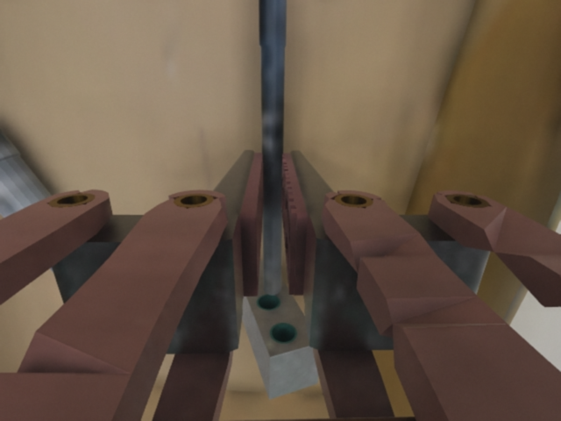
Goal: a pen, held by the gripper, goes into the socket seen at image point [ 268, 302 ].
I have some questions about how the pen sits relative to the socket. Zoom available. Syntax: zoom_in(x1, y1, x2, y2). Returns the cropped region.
zoom_in(200, 240, 320, 360)
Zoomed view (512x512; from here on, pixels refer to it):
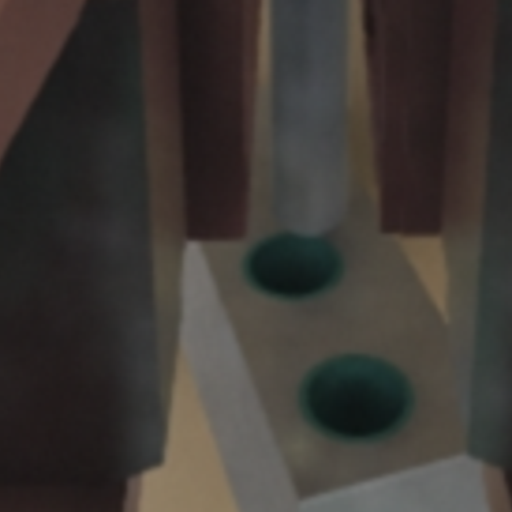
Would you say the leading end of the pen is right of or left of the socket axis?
right
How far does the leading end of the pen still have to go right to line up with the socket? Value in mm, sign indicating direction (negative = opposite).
-1.6
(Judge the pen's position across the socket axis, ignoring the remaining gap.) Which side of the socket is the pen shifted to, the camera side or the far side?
The far side, 6.8 mm.
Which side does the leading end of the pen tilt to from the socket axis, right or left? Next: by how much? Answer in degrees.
right, 1°
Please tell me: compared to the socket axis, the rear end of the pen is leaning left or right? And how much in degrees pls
left, 1°
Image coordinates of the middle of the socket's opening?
(293, 265)
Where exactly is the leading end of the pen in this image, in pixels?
(309, 216)
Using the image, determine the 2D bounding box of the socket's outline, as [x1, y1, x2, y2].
[249, 237, 336, 295]
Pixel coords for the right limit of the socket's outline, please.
(337, 265)
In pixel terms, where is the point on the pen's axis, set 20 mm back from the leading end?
(309, 44)
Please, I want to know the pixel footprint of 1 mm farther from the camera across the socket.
6.9
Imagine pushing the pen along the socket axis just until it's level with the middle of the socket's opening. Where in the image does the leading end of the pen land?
(309, 220)
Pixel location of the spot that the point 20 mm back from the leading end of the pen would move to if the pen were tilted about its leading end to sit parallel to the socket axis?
(312, 44)
